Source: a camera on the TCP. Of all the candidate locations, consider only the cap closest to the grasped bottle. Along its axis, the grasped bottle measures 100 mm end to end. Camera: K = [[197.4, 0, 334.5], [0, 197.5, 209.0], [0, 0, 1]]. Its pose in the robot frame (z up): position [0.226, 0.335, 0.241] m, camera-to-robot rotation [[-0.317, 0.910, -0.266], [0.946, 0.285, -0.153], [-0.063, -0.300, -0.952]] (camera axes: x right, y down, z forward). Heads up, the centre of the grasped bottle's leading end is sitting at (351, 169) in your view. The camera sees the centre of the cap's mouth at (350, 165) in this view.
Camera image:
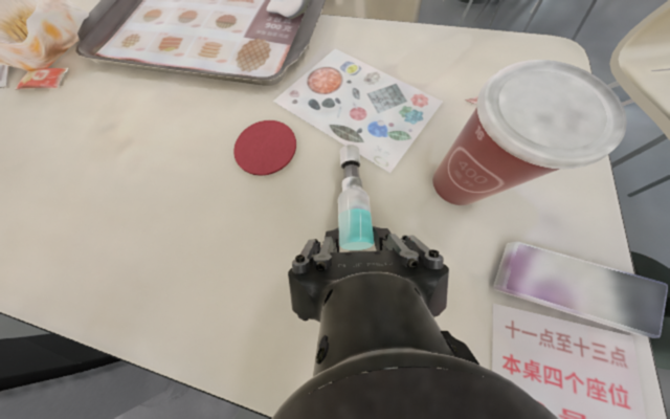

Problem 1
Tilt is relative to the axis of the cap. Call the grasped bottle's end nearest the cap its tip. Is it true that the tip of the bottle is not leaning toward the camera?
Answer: Yes
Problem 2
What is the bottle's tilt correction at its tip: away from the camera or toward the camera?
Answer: The tip needs 9° toward the camera.
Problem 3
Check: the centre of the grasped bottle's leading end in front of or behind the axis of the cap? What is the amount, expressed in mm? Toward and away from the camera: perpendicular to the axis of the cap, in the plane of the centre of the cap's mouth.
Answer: Hard to tell from this view: somewhere between 5 mm in front and 6 mm behind. I'd look again from closer, or from another side.
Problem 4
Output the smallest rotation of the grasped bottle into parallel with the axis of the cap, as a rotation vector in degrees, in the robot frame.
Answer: [-3, 8, 0]
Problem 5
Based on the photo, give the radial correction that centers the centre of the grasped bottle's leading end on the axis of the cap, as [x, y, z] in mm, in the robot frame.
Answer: [0.2, -0.5, 3.4]
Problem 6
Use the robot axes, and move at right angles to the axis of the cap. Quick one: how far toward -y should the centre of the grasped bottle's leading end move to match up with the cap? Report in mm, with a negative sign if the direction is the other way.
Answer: 0
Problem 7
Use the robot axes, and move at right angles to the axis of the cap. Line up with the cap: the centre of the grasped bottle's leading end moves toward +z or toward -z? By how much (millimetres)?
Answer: Unclear from this view: somewhere between 2 mm -z and 10 mm +z. I'd look again from closer, or from another side.
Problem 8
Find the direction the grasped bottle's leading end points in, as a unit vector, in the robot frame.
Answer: [-0.93, -0.35, -0.15]
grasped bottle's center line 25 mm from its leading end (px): (352, 186)
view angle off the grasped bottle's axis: 53°
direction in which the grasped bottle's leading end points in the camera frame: [-0.02, -0.90, 0.44]
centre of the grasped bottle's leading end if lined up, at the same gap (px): (350, 168)
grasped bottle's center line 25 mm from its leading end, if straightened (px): (352, 187)
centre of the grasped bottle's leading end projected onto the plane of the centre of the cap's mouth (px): (351, 166)
